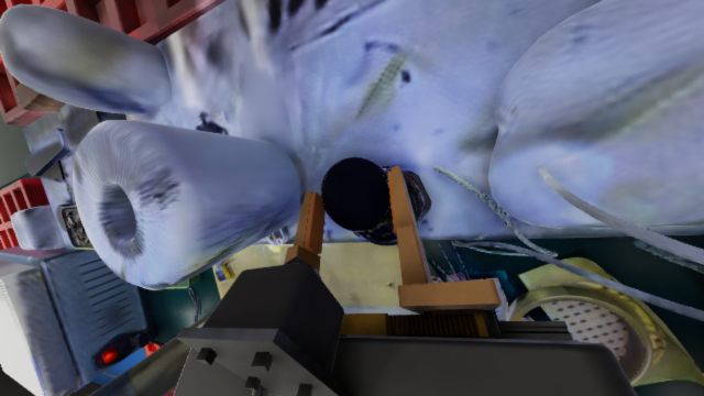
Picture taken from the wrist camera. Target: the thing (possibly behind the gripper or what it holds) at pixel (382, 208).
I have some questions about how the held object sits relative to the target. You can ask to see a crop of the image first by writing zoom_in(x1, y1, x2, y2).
zoom_in(290, 100, 480, 290)
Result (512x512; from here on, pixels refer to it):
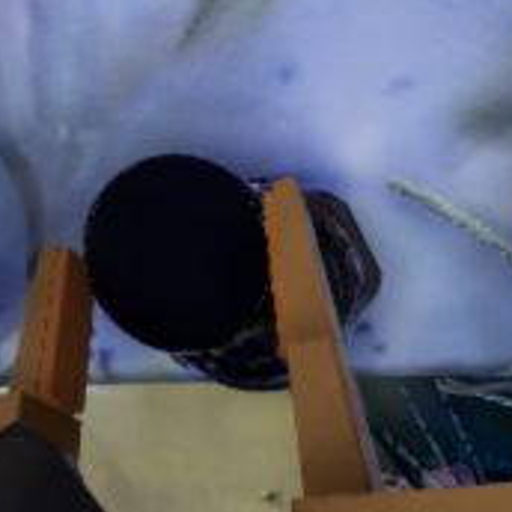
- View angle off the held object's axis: 21°
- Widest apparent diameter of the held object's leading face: 201 px
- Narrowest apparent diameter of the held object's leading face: 188 px
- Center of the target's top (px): x=248, y=290
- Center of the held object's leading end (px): x=177, y=255
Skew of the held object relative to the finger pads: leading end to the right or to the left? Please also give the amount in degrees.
Unclear from this view: somewhere between 36° left and 18° right. I'd look again from closer, or from another side.
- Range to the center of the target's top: 12.9 cm
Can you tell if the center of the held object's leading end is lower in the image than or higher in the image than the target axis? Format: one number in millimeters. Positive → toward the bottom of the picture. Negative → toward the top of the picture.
-8.7
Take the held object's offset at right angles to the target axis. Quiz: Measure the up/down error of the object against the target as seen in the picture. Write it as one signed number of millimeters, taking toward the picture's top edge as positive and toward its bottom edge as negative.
+8.7 mm
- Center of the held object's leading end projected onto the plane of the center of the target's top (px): x=188, y=249
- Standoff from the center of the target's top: 8.1 mm
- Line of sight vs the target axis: 18°
